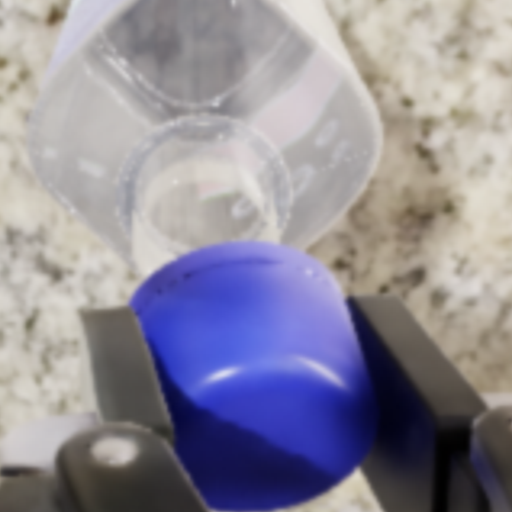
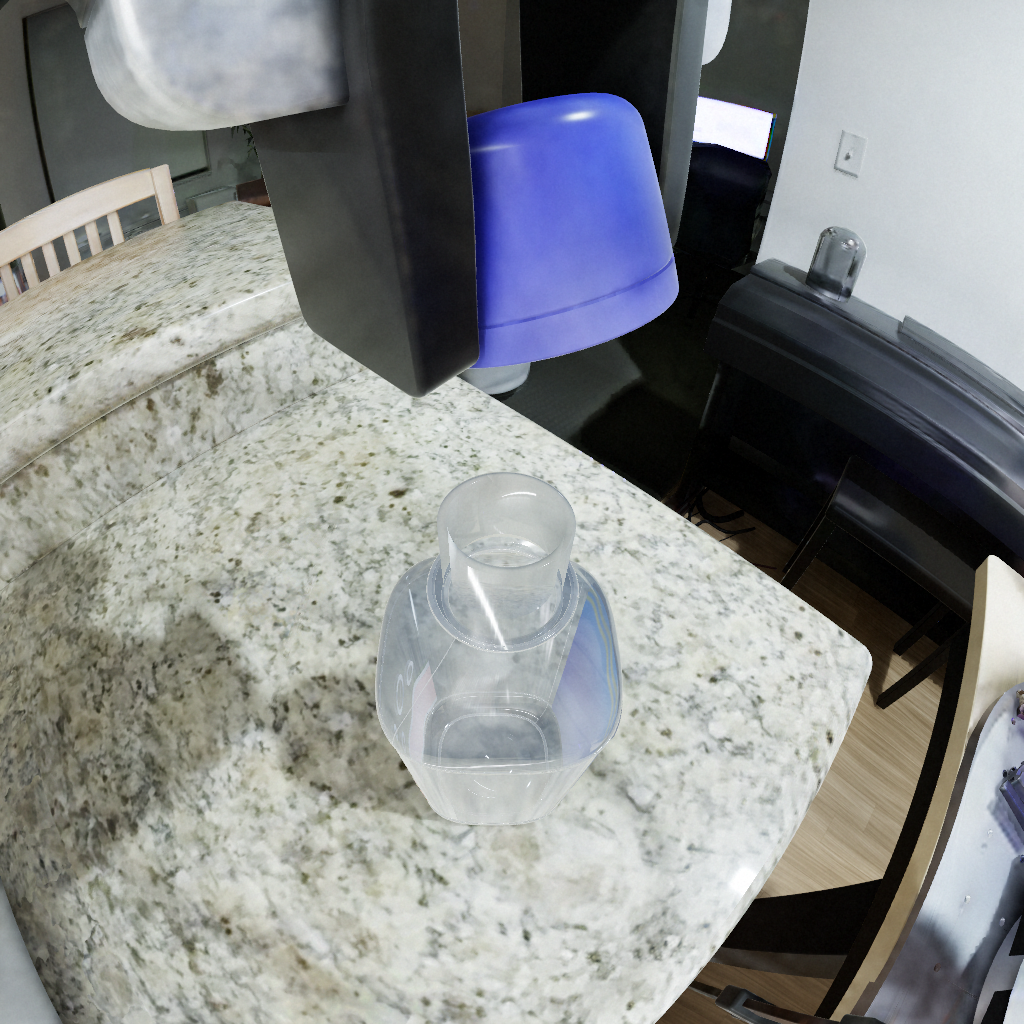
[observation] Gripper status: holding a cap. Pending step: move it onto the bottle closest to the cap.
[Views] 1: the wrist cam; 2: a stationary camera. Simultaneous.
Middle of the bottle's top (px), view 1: [204, 242]
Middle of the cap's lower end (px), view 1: [231, 323]
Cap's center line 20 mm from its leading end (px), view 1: [259, 437]
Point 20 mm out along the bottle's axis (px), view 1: [207, 292]
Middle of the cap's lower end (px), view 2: [546, 307]
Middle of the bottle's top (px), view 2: [506, 518]
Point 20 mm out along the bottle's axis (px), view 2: [511, 431]
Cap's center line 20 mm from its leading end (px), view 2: [495, 140]
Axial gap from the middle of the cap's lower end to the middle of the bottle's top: 43.6 mm
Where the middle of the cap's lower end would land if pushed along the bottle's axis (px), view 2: [523, 547]
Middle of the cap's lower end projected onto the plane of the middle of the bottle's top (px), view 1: [221, 206]
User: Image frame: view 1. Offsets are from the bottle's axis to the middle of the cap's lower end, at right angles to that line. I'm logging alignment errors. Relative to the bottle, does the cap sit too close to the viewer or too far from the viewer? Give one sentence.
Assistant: It sits too close to the viewer.
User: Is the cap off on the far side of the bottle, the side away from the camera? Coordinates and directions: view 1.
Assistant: No
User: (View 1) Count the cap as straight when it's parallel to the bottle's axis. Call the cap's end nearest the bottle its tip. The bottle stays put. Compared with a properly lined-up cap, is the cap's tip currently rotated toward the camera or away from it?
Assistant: The tip is rotated 19° toward the camera.
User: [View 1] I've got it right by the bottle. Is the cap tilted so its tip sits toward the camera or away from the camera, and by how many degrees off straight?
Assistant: Tip toward the camera, 19°
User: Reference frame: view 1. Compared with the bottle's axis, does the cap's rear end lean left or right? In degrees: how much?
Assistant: Right, 7°
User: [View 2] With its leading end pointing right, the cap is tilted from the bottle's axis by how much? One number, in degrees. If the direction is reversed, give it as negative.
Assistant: 19
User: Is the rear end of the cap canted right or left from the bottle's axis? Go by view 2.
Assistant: Left
